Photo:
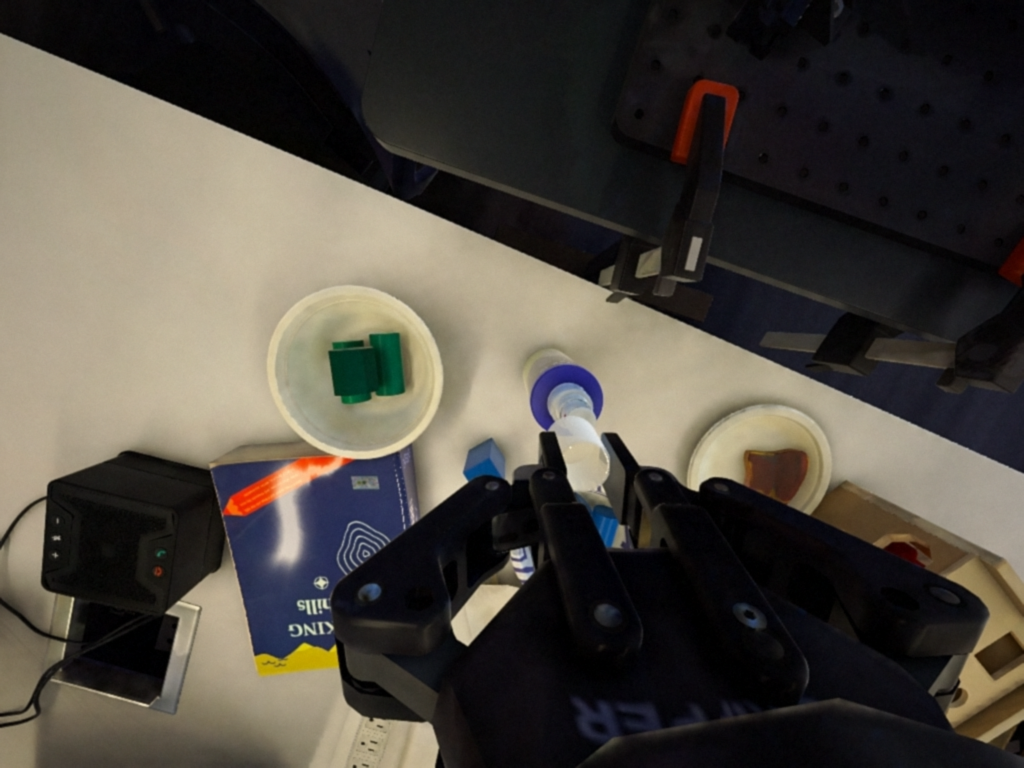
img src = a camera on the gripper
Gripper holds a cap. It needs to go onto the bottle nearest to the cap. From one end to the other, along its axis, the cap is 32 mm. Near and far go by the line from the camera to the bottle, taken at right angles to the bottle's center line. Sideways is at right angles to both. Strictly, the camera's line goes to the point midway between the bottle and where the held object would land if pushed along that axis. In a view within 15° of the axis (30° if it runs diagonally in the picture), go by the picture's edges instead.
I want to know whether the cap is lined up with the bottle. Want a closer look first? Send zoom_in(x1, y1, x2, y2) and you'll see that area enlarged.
zoom_in(520, 380, 630, 490)
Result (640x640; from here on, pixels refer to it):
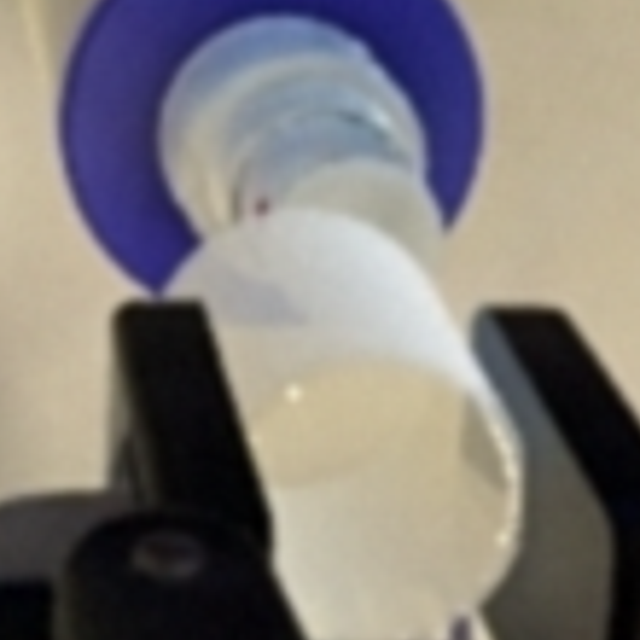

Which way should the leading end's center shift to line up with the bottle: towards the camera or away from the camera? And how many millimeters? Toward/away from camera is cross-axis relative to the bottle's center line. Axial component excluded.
away, 6 mm

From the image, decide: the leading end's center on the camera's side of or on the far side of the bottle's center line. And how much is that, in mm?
camera's side, 6 mm

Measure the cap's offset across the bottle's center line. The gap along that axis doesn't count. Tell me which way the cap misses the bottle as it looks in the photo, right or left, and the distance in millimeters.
Left, 9 millimeters

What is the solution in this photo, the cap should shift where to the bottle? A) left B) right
B

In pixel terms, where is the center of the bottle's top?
[356, 245]

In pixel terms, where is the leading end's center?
[297, 355]

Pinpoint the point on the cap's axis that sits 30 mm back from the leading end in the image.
[370, 497]

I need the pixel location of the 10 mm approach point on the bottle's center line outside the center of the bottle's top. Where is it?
[376, 275]

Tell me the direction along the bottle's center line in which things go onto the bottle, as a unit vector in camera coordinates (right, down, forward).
[-0.01, -0.18, 0.98]

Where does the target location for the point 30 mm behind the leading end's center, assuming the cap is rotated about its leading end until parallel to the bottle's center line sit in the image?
[366, 498]

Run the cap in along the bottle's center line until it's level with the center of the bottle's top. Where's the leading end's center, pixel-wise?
[242, 243]
